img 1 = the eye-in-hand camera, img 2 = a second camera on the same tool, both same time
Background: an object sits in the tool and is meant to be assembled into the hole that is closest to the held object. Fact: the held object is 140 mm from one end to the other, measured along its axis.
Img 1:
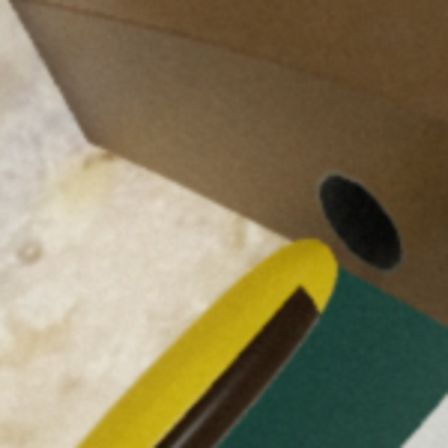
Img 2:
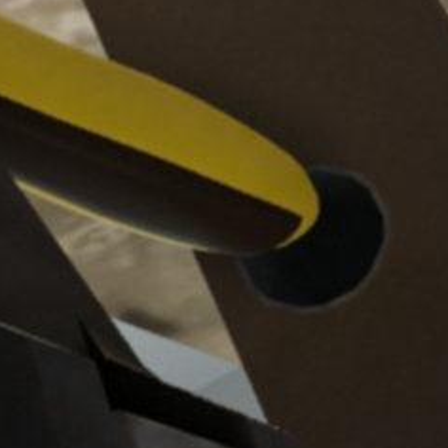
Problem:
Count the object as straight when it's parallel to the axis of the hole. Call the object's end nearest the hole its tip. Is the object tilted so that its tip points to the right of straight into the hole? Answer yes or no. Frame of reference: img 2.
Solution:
yes
